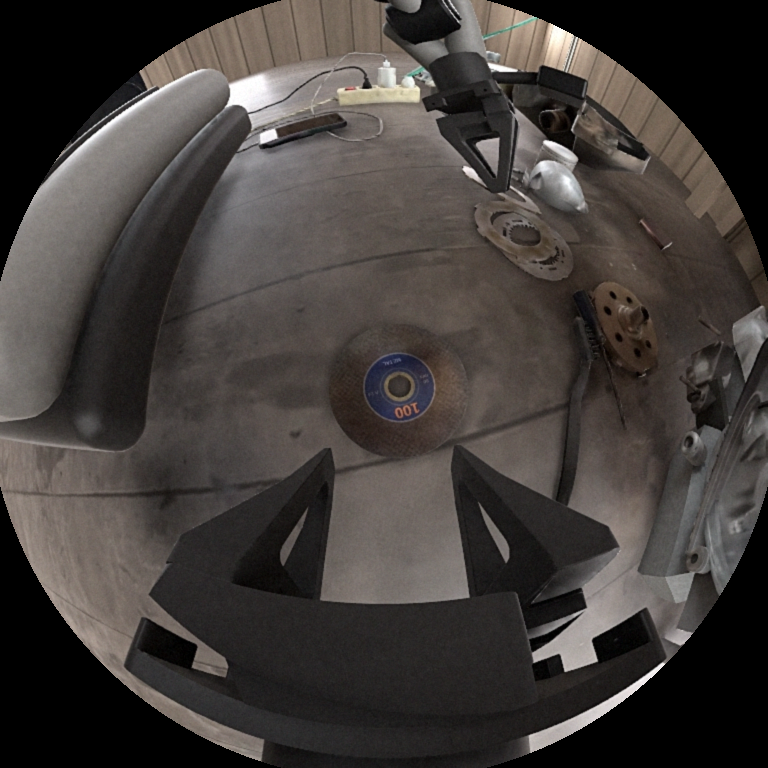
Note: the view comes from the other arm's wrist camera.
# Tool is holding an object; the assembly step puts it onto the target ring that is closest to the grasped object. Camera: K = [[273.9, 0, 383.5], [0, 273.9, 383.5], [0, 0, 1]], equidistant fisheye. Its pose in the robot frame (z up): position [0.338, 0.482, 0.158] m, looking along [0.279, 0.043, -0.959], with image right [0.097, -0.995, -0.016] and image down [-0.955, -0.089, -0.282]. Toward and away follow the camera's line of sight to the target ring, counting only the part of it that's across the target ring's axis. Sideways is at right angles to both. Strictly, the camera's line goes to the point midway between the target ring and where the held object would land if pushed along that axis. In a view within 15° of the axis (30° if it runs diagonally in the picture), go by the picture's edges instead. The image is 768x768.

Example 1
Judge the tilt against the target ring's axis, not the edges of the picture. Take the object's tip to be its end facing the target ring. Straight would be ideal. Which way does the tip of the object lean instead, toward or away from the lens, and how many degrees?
Toward the lens, 19°
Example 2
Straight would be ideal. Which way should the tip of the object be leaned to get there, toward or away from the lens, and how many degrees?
Away from the lens, 19°
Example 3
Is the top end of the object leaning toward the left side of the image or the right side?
Right side
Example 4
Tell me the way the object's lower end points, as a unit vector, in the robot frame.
[-0.24, 0.24, -0.94]
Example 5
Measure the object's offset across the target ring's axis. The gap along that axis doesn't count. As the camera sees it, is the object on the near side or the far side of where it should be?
the far side
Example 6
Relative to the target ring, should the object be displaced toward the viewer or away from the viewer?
Toward the viewer
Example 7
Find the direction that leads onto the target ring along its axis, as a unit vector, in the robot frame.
[0.00, 0.00, -1.00]
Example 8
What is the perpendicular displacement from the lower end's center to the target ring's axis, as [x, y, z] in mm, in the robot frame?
[-38.7, -17.5, 0.0]
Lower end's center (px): [501, 189]
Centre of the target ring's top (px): [516, 226]
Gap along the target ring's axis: 21.6 mm
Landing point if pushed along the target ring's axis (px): [496, 203]
